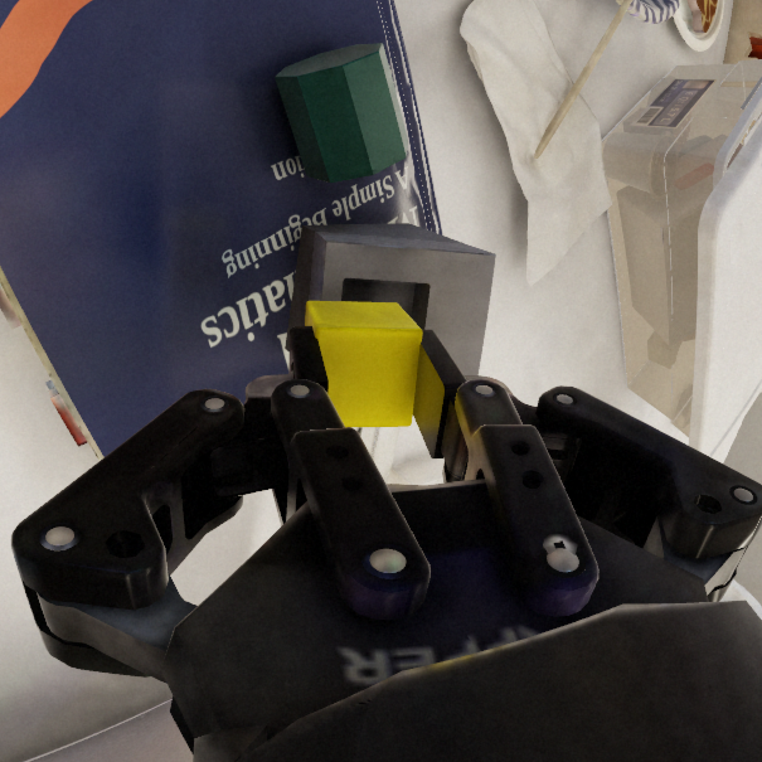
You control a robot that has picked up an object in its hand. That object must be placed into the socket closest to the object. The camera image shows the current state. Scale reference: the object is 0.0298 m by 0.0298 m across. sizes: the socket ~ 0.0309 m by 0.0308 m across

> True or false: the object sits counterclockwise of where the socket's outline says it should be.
True.

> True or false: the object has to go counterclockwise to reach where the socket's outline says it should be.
False.

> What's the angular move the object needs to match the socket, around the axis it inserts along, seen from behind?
2 degrees clockwise

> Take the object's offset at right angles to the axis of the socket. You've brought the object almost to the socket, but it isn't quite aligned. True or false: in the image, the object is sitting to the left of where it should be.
True

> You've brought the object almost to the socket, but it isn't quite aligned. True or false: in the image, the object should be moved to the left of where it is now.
False

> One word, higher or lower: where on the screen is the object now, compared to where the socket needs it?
lower

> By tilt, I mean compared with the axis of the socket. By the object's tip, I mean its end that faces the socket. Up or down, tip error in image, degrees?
Up 2°

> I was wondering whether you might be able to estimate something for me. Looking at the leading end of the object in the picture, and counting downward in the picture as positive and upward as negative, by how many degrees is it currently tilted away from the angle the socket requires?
-2°
